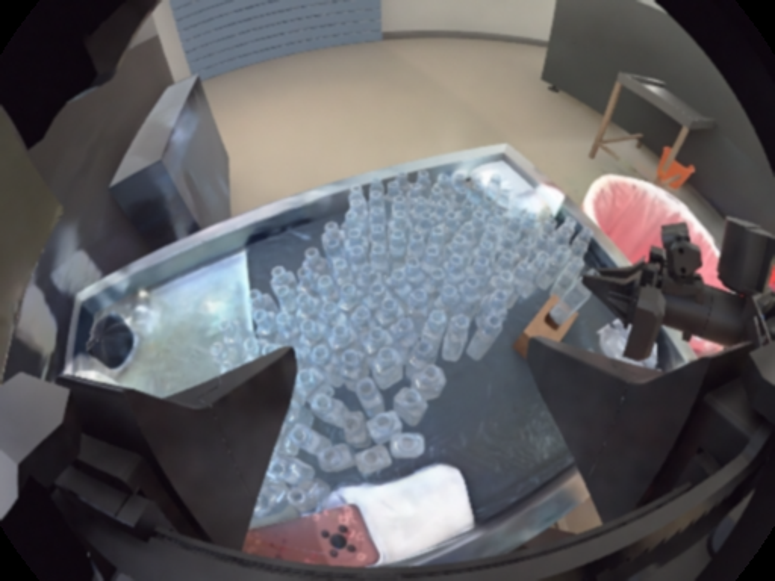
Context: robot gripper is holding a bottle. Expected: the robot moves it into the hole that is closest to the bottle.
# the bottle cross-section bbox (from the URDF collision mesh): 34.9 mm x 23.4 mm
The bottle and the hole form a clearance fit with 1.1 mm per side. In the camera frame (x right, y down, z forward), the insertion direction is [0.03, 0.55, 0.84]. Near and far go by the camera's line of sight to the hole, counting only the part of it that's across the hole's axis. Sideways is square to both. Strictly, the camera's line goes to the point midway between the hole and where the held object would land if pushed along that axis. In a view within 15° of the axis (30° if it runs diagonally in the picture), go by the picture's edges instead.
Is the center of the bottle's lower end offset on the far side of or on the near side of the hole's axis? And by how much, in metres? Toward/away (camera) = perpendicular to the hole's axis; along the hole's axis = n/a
Can't tell exactly from this view: probably between 0.0090 m to the near side and 0.0030 m to the far side. I'd look again from closer, or from another side.
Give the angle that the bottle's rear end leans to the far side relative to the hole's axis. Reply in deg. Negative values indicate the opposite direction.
+16
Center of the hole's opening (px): (555, 317)
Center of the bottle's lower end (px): (557, 315)
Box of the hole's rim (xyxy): [544, 305, 567, 330]
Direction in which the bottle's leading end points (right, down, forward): [-0.23, 0.63, 0.74]
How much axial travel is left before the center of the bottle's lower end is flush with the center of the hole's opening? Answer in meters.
Can't tell exactly from this far: roughly 0.0000 to 0.0390 m. A closer look would help.
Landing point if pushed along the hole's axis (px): (555, 317)
